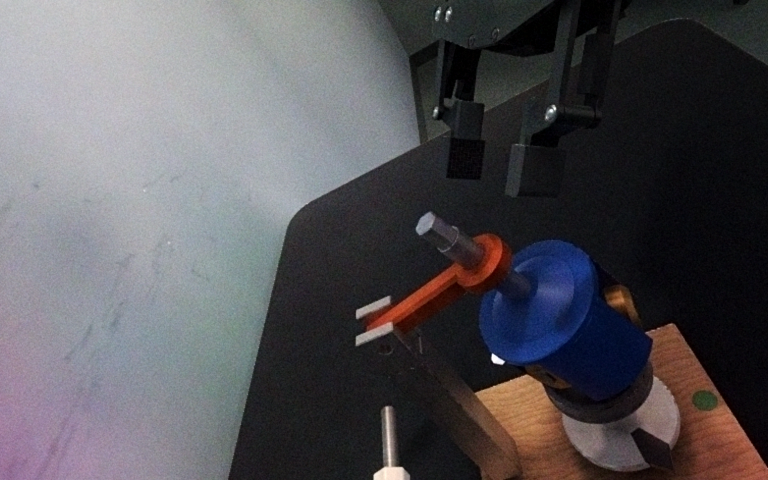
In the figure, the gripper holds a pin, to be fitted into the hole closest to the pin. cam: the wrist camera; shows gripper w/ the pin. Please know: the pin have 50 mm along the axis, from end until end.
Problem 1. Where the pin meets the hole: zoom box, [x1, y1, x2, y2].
[310, 320, 470, 480]
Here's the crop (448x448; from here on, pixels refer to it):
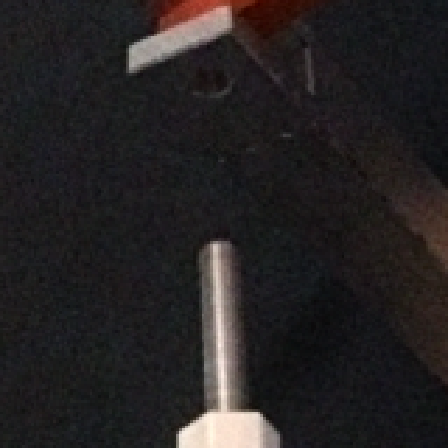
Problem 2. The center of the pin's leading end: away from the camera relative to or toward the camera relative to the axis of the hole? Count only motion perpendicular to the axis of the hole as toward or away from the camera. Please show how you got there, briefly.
Leading end at [218, 247], hole at [209, 83]
Gap along the axis ≈ 25.6 mm
Pushed straight in, it lands at [213, 111]
Its miss has a component of 27.7 px away from the camera
Scale that way ≈ 3.71 px/mm
Offset = 27.7 / 3.71 = 7.5 mm
Answer: Away
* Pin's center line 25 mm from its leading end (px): [227, 408]
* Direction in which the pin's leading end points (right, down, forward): [-0.04, -0.64, 0.76]
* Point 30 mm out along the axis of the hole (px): [216, 246]
